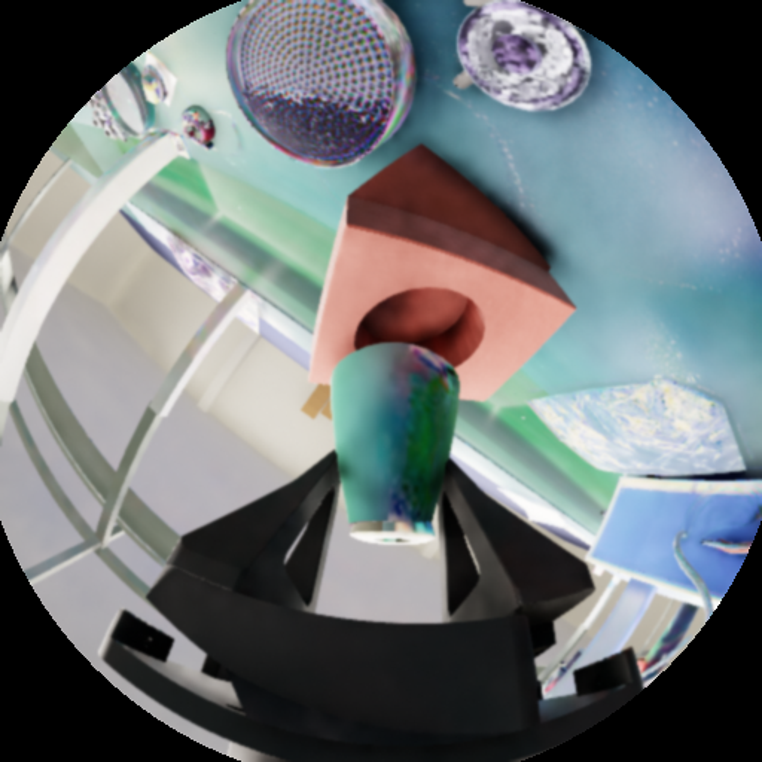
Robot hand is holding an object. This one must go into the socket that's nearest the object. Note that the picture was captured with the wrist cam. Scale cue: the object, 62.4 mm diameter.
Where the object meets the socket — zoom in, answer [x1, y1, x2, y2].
[220, 170, 680, 630]
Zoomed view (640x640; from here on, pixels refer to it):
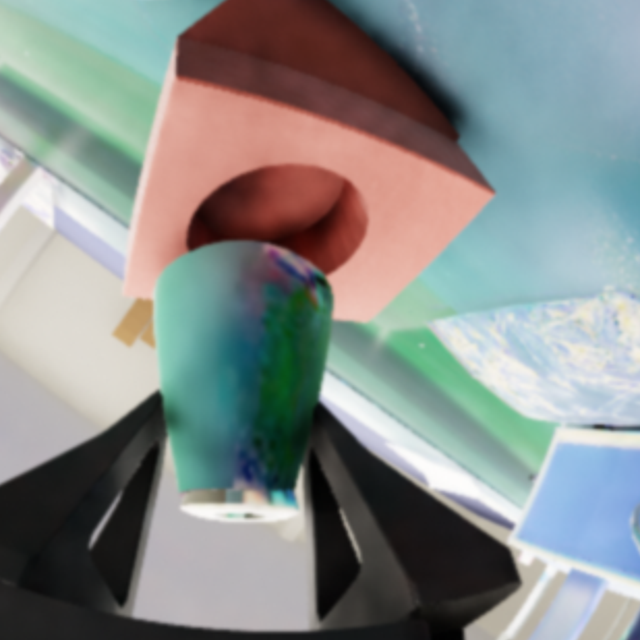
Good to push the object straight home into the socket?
Not yet. Swing the object's rear end 7° right and 6° to the far side, pivoting on its leading end. Move the object 16.5 mm right and 12.6 mm to the near side. Then guide it straight in.
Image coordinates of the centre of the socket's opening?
(280, 238)
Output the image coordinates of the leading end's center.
(243, 299)
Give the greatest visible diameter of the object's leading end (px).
167
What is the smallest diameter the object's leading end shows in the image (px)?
106
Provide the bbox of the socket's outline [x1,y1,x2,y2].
[186, 163, 368, 292]
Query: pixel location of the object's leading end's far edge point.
(253, 344)
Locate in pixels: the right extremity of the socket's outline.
(368, 223)
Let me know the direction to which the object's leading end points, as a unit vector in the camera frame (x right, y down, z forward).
[0.06, -0.77, 0.64]
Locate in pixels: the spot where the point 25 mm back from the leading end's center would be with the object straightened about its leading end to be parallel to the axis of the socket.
(251, 364)
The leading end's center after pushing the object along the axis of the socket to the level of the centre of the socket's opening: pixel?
(239, 269)
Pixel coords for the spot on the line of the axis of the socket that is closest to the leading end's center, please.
(287, 269)
